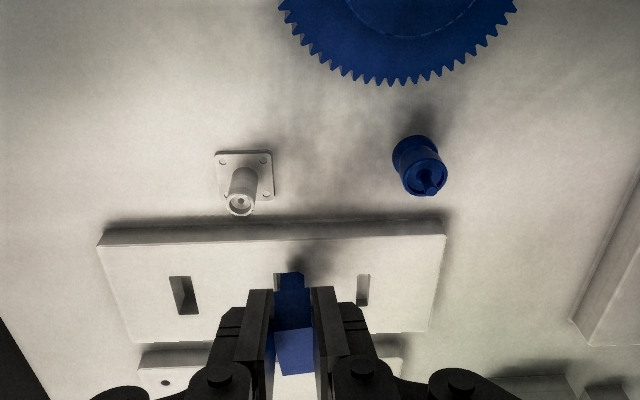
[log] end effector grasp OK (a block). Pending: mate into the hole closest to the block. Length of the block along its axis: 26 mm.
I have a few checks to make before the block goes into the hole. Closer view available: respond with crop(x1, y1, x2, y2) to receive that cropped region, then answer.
crop(220, 240, 360, 380)
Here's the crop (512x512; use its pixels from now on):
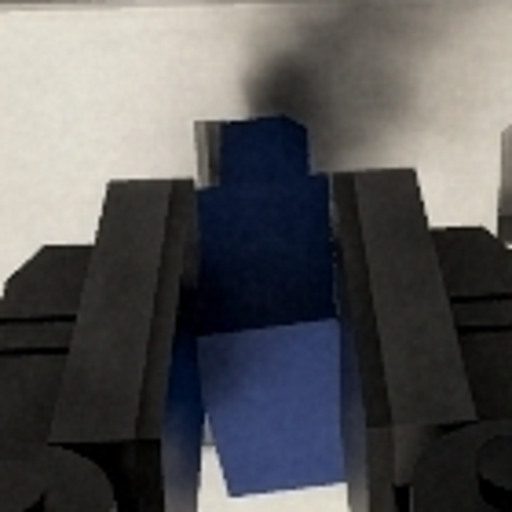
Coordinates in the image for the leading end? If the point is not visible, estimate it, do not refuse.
(275, 180)
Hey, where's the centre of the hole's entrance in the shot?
(250, 189)
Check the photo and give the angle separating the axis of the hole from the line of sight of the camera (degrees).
46
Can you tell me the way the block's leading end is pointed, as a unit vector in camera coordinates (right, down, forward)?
[-0.06, -0.56, 0.83]
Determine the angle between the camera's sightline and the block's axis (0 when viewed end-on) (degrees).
45
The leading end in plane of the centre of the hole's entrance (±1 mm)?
no
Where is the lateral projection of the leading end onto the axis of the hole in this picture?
(249, 215)
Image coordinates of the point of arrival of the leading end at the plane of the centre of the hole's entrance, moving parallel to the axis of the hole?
(275, 154)
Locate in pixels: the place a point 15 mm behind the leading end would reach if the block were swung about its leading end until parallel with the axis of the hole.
(275, 304)
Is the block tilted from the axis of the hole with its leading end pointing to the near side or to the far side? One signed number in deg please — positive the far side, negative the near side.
0
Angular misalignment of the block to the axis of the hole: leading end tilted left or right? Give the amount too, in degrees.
1° left
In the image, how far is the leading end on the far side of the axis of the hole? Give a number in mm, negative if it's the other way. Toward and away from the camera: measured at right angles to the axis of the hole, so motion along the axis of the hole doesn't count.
-4.8
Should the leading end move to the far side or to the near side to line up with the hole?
far side
